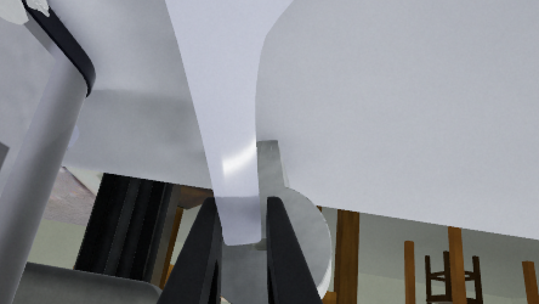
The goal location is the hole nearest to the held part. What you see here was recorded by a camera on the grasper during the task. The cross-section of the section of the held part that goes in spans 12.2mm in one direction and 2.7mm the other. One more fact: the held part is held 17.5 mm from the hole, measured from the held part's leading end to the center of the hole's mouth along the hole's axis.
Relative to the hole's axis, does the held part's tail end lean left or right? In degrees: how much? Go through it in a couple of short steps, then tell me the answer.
Leading end at (242, 242)
50 mm back along its center line: (239, 172)
If it were straight, that would be at (189, 191)
The difference has a component of 47.7 px right
At about 4.55 px/mm, that's 47.7 / 4.55 = 10.5 mm
Its tail end leans asin(10.5 / 50) = 12° that way, so its leading end points left
Answer: Right, 12°
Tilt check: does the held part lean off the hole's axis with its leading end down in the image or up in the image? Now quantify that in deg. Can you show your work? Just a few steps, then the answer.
Leading end at (242, 242)
50 mm back along its center line: (239, 172)
If it were straight, that would be at (189, 191)
The difference has a component of 16.0 px up in the image
At about 4.38 px/mm, that's 16.0 / 4.38 = 3.7 mm
Its tail end leans asin(3.7 / 50) = 4° that way, so its leading end points down in the image
Answer: Down, 4°
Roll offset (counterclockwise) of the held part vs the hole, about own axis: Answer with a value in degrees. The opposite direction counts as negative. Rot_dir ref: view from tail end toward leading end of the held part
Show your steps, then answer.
Across its leading end, its midline runs from (228, 243) to (257, 240)
Matched to the hole, that would run from (228, 241) to (257, 243)
So it's rolled about 9° counterclockwise
Answer: 9
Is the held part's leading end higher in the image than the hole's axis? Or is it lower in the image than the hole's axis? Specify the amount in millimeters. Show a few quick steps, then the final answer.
Leading end at (242, 242), hole at (264, 244)
Gap along the axis ≈ 17.5 mm
Pushed straight in, it lands at (252, 252)
Its miss has a component of 7.0 px down in the image
Scale that way ≈ 2.6 px/mm
Offset = 7.0 / 2.6 = 2.7 mm
Answer: Lower, 2.7 mm
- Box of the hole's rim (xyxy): [245, 238, 282, 250]
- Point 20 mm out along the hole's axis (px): (254, 231)
